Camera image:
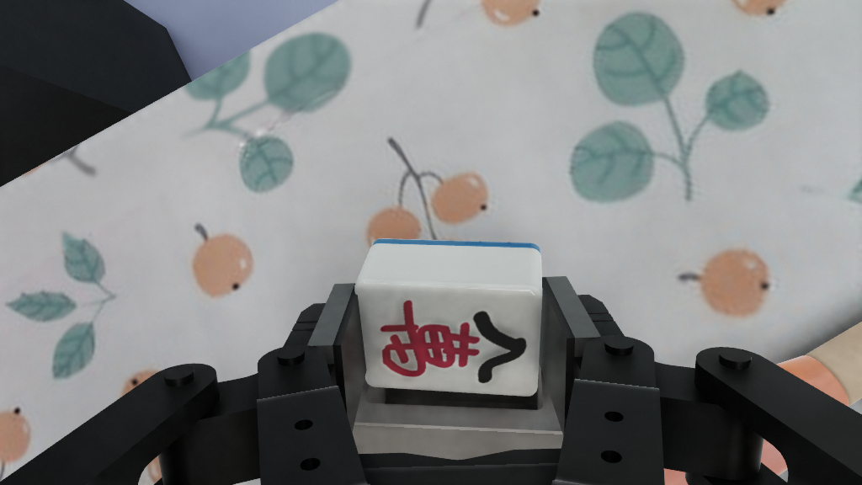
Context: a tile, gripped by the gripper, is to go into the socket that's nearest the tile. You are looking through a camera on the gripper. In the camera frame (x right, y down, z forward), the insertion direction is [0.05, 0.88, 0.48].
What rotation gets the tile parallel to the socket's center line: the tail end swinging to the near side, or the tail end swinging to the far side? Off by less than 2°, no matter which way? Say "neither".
neither

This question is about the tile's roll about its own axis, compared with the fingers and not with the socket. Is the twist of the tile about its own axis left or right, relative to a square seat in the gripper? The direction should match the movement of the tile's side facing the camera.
Left

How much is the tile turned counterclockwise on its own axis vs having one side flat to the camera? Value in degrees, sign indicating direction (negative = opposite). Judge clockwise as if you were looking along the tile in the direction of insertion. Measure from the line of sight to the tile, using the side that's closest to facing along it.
-7.0

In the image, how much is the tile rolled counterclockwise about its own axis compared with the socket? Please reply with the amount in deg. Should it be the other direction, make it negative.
-1.5

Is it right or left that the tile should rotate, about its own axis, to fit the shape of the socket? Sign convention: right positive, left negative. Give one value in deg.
1.5

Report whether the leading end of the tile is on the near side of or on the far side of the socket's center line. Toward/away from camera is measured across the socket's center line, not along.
Far side

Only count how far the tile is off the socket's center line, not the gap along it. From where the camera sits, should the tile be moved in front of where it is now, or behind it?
in front
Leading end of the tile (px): [453, 365]
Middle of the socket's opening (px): [455, 375]
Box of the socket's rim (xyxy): [364, 346, 543, 410]
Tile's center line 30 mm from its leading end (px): [450, 269]
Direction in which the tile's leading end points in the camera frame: [0.04, 0.87, 0.49]
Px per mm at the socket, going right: 3.8
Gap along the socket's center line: 2 mm
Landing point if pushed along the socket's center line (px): [454, 371]
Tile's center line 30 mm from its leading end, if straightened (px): [450, 267]
